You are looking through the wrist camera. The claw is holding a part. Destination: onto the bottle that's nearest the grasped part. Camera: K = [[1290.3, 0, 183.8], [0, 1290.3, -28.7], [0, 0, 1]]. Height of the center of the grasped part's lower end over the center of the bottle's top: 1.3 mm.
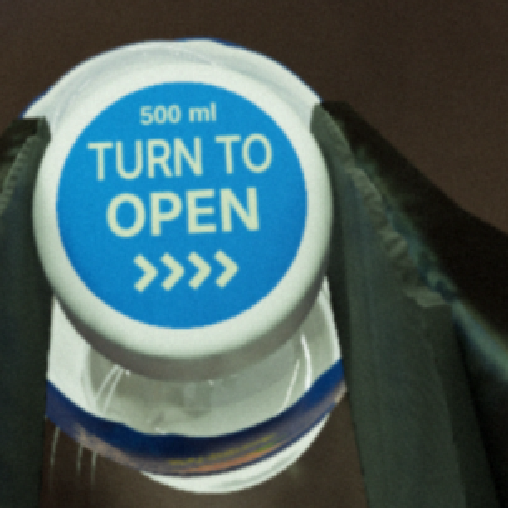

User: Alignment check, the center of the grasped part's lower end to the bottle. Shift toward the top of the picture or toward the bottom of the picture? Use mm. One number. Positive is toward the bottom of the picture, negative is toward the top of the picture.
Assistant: -11

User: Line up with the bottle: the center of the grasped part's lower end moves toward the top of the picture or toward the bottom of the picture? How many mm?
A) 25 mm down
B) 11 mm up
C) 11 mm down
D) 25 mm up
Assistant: B

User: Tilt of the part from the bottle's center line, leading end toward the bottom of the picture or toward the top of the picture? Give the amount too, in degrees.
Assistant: 0 degrees

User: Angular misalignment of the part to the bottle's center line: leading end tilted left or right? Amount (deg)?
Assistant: left, 1 degree

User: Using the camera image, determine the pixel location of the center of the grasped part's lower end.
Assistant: (186, 235)

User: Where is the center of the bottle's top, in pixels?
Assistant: (155, 143)

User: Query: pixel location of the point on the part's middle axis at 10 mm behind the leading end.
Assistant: (183, 212)

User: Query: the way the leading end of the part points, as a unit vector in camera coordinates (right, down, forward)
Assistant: [0.04, 0.42, 0.91]

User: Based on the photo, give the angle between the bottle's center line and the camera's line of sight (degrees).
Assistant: 17 degrees

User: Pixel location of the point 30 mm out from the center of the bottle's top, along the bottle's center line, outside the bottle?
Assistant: (130, 50)

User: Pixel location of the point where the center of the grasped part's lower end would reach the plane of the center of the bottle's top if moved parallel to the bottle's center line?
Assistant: (187, 237)

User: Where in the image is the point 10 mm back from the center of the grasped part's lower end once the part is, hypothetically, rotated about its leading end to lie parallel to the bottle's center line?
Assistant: (181, 213)

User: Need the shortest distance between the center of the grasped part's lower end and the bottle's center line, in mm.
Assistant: 11 mm
